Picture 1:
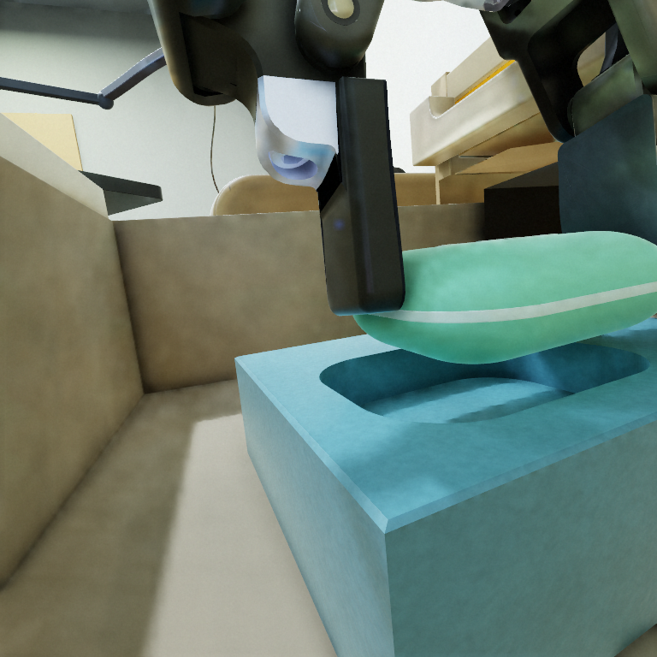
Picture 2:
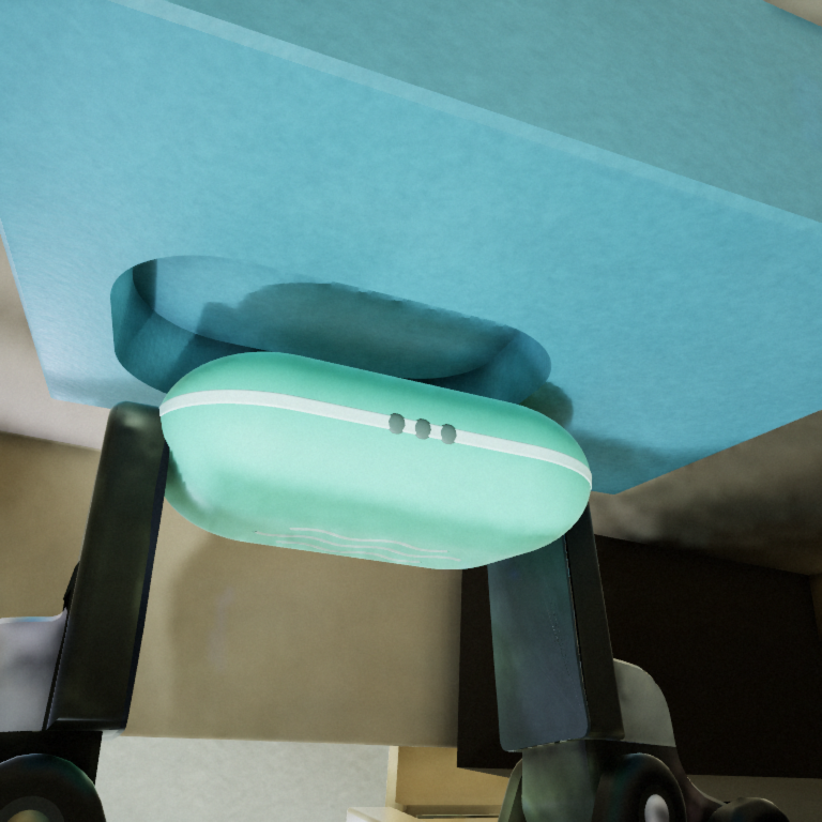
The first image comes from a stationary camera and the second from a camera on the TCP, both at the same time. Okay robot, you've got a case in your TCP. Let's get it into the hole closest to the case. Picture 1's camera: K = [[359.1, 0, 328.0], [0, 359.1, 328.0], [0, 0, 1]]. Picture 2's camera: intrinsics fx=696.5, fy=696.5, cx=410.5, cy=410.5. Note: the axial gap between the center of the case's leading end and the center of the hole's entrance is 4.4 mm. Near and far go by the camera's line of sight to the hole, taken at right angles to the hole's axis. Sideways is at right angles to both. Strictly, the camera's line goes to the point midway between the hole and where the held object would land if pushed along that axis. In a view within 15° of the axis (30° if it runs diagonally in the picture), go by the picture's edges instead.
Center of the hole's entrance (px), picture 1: [468, 363]
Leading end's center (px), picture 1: [498, 338]
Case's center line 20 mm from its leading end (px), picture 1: [496, 246]
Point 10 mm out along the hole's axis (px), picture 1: [466, 318]
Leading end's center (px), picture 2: [375, 408]
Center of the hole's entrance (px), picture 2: [330, 369]
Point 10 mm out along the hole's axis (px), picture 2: [323, 431]
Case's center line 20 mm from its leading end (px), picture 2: [361, 537]
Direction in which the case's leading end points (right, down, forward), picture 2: [0.08, -0.93, 0.37]
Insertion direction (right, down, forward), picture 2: [0.06, -0.92, 0.39]
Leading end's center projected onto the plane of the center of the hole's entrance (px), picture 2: [378, 382]
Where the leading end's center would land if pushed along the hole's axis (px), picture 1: [498, 358]
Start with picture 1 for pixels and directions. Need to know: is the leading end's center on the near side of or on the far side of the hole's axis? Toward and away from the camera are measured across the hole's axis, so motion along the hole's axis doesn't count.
Far side
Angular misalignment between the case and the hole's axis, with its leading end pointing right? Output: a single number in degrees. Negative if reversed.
-1
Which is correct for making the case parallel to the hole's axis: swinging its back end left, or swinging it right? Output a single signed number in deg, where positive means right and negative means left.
-1
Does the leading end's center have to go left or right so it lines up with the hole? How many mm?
Left, 6 mm
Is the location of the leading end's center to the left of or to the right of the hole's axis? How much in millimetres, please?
Right, 6 mm
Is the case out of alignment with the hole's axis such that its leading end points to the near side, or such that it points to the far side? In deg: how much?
Far side, 2 deg
